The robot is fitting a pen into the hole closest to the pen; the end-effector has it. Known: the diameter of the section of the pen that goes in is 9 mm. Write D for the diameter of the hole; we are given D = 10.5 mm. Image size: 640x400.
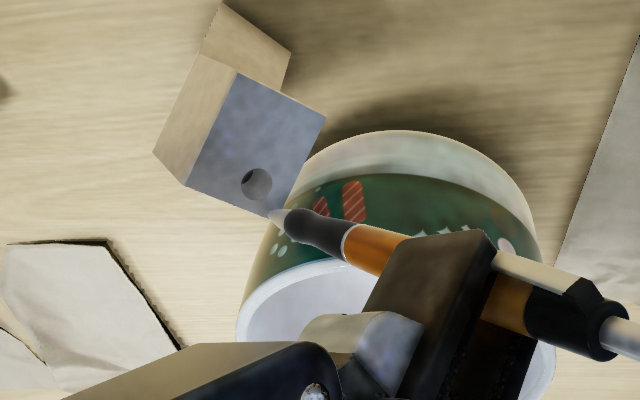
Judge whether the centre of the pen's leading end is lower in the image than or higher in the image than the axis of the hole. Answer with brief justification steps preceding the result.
Leading end at (271, 214), hole at (256, 184)
Gap along the axis ≈ 1.5 mm
Pushed straight in, it lands at (269, 213)
Its miss has a component of 30.6 px down in the image
Scale that way ≈ 2.98 px/mm
Offset = 30.6 / 2.98 = 10.3 mm
Answer: Lower
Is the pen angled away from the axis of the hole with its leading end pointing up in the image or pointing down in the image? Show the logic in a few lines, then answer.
Leading end at (271, 214)
50 mm back along its center line: (354, 243)
If it were straight, that would be at (340, 274)
The difference has a component of 27.1 px up in the image
At about 3.55 px/mm, that's 27.1 / 3.55 = 7.6 mm
Its back end leans asin(7.6 / 50) = 9° that way, so its leading end points down in the image
Answer: Down
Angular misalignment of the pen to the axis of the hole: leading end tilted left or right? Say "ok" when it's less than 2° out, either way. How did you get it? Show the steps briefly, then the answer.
Leading end at (271, 214)
50 mm back along its center line: (354, 243)
If it were straight, that would be at (340, 274)
The difference has a component of 15.1 px right
At about 3.5 px/mm, that's 15.1 / 3.5 = 4.3 mm
Its back end leans asin(4.3 / 50) = 5° that way, so its leading end points left
Answer: Left
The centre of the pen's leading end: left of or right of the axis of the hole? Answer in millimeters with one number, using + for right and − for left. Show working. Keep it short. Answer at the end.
Leading end at (271, 214), hole at (256, 184)
Gap along the axis ≈ 1.5 mm
Pushed straight in, it lands at (269, 213)
Its miss has a component of 12.3 px right
Scale that way ≈ 2.99 px/mm
Offset = 12.3 / 2.99 = 4.1 mm
Answer: 4.1
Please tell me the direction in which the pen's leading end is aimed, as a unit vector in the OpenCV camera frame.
[-0.49, -0.13, 0.86]
